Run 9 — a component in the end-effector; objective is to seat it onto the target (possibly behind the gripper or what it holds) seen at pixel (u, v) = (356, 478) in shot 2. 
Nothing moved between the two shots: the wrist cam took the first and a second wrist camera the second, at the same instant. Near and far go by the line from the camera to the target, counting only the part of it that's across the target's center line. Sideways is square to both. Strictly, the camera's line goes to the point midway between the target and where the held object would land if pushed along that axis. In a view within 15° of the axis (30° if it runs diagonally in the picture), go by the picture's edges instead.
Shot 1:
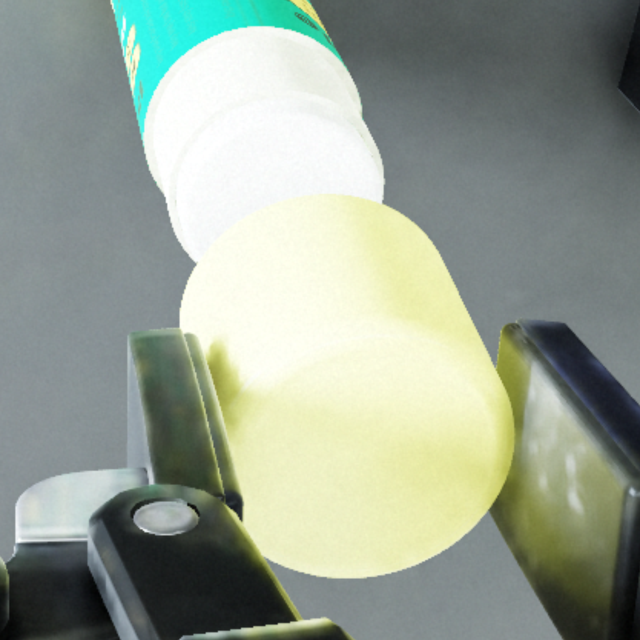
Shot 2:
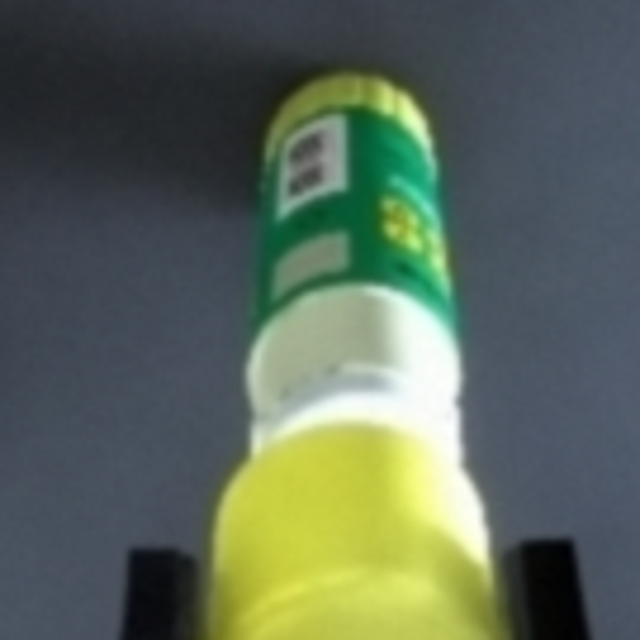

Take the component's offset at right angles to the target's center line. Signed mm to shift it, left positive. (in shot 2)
-1 mm
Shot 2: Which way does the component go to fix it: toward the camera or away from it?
Away from the camera, 4 mm.
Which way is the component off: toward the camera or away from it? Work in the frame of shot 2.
Toward the camera, 4 mm.
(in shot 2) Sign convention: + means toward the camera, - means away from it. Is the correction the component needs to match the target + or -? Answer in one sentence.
The correction is -.
